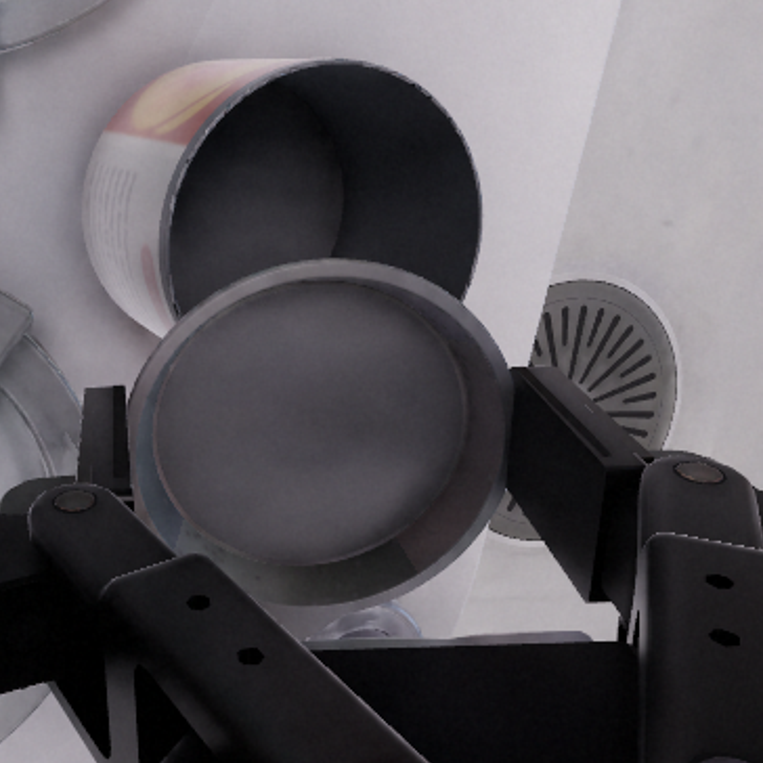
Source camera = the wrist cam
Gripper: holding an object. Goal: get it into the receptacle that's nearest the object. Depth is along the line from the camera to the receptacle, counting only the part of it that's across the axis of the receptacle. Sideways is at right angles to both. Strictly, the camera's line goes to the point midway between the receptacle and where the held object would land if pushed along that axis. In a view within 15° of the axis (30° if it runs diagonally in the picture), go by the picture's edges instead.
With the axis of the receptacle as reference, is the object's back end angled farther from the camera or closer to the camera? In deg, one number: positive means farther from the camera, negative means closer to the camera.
-10
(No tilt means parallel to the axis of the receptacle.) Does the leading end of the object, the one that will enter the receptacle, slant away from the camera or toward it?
away
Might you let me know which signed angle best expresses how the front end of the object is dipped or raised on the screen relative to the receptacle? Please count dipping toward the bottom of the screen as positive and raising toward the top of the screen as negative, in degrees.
-12°
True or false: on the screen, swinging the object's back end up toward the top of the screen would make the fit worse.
False
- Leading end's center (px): [308, 428]
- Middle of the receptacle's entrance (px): [330, 240]
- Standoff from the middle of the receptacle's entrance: 10 mm
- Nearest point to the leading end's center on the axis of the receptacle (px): [359, 248]
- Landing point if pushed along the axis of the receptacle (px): [283, 410]
